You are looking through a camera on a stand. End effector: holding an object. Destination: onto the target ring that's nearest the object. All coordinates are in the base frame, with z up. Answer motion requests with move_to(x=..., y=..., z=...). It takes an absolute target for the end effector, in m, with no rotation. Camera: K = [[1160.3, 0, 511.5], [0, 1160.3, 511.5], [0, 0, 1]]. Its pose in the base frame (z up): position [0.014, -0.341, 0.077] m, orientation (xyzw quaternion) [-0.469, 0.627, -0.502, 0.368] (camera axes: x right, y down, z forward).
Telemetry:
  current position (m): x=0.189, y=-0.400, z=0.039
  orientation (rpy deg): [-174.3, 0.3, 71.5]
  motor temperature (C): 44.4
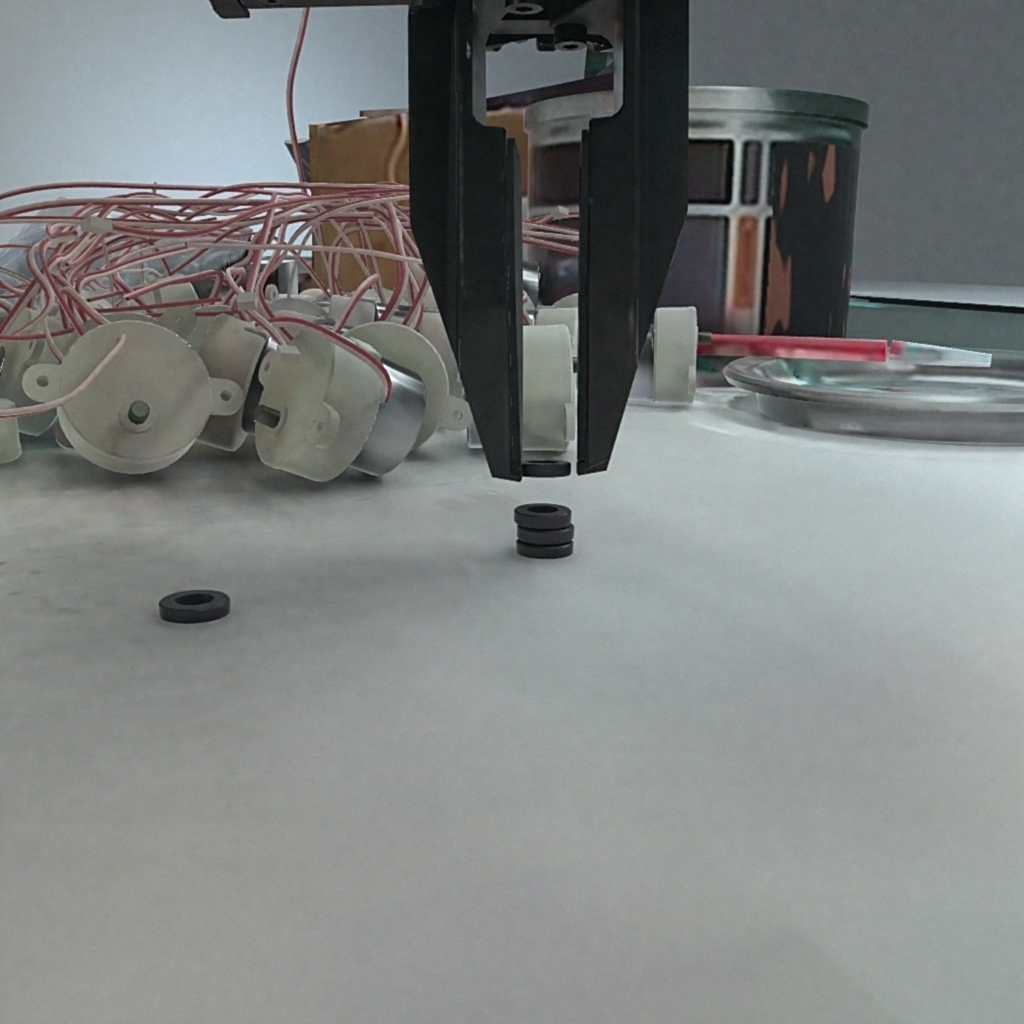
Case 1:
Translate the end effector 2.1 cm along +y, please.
move_to(x=0.189, y=-0.379, z=0.039)
